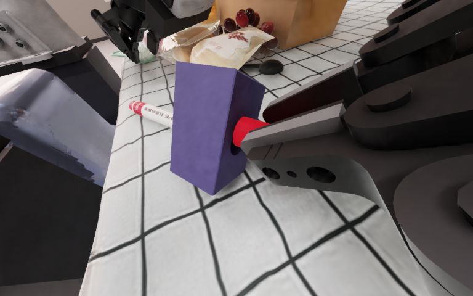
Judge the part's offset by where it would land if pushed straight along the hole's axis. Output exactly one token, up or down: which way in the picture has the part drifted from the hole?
up

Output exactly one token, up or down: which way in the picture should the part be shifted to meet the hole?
down

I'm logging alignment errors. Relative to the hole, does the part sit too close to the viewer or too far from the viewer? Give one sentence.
It sits too close to the viewer.
